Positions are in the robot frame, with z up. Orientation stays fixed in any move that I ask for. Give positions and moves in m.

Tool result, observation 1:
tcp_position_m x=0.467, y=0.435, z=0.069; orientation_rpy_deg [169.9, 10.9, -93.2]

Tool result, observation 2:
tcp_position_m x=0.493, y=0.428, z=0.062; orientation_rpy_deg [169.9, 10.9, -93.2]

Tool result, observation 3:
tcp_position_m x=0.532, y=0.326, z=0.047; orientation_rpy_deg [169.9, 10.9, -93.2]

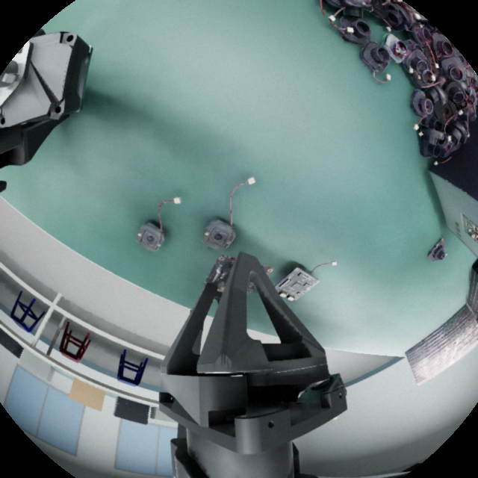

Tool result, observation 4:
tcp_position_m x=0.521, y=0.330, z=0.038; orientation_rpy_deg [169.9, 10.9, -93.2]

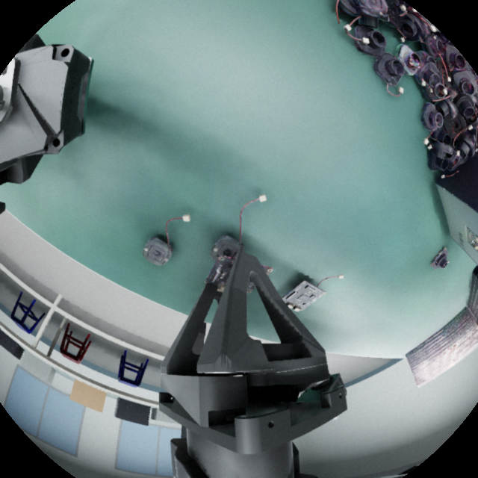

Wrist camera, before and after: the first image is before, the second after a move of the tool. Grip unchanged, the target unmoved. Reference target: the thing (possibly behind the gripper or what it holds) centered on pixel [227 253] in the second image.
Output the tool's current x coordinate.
0.521
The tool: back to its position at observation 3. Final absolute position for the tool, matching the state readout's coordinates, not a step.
x=0.532, y=0.326, z=0.047
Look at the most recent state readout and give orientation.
[169.9, 10.9, -93.2]
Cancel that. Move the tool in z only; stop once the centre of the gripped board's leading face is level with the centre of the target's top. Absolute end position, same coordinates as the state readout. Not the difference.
x=0.521, y=0.330, z=0.011
